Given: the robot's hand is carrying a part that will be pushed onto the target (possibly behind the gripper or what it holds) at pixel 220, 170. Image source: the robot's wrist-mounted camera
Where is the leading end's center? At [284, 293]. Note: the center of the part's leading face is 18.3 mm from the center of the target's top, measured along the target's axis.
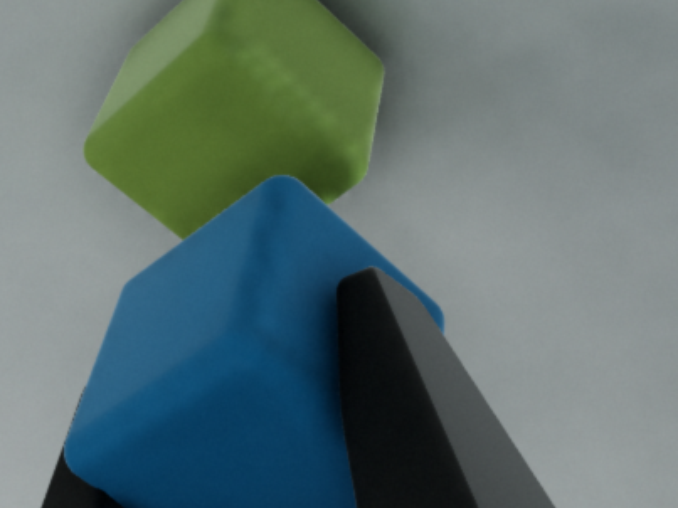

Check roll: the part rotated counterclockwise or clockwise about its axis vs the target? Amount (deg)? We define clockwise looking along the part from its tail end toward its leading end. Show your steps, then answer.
Across its leading end, its midline runs from [199, 221] to [364, 359]
Matched to the target, that would run from [197, 223] to [366, 357]
So it's rolled about 2° clockwise
Final answer: clockwise, 2°
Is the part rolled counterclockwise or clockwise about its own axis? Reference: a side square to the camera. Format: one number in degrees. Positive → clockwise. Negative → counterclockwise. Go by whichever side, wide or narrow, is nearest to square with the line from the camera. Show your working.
Across its leading end, its midline runs from [199, 221] to [364, 359]
Square to the camera, that would run from [169, 269] to [399, 316]
So it's rolled about 36° clockwise
Final answer: 36
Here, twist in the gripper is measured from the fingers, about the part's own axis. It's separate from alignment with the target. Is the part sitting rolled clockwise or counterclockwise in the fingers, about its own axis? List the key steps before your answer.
Across its leading end, its midline runs from [199, 221] to [364, 359]
Square in the fingers, that would run from [218, 210] to [345, 368]
So it's rolled about 12° counterclockwise
Final answer: counterclockwise
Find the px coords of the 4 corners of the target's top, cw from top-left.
[74, 161], [211, 40], [368, 179], [227, 282]
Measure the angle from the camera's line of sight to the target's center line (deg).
38°
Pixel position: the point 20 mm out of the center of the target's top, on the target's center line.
[183, 281]
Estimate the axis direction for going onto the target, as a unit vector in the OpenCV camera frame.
[0.11, -0.61, 0.79]
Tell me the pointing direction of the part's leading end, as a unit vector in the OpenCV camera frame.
[0.10, -0.61, 0.79]
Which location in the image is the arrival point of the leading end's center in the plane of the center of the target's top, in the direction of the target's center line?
[308, 191]
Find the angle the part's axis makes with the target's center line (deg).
1°
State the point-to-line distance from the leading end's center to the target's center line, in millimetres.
10.8 mm
